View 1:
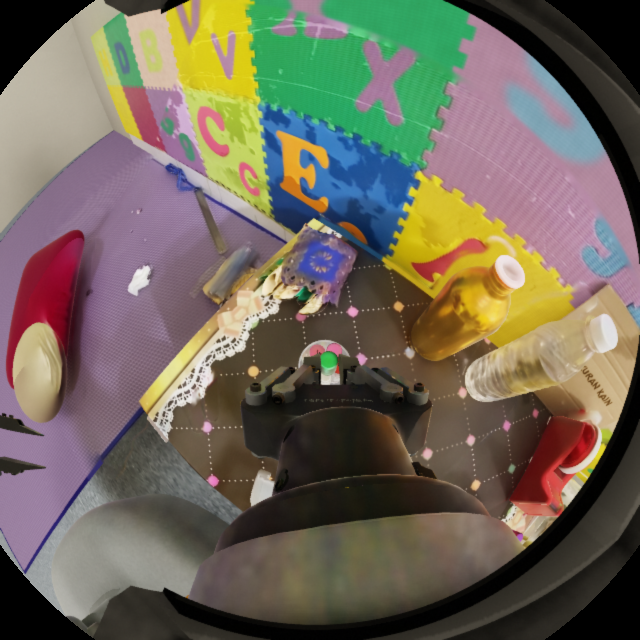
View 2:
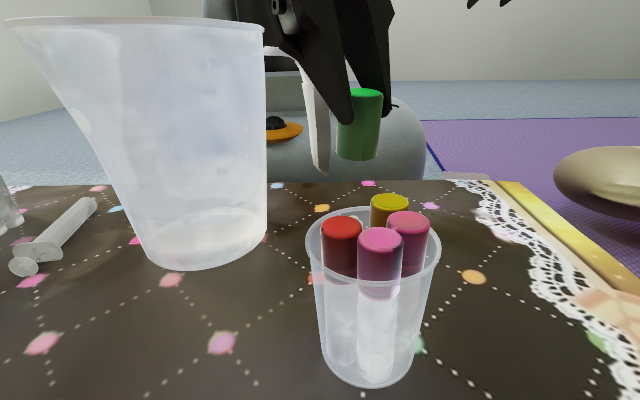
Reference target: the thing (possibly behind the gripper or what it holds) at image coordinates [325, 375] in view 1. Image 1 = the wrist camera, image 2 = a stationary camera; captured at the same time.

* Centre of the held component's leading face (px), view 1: [327, 367]
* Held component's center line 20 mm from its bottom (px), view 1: [328, 360]
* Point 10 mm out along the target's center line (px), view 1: [326, 373]
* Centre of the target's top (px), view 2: [353, 216]
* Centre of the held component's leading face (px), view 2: [356, 152]
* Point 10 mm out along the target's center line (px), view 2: [353, 196]
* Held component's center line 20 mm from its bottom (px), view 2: [360, 101]
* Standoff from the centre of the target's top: 30.6 mm
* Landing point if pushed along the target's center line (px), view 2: [355, 218]
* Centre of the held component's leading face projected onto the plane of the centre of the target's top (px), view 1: [326, 373]
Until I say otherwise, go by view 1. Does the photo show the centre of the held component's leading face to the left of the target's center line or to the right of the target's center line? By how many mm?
Right, 0.3 mm
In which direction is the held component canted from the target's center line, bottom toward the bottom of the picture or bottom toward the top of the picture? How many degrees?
Down, 4°
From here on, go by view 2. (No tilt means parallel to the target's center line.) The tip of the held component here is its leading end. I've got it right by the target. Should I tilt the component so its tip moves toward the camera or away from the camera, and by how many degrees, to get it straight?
Tip toward the camera, 3°
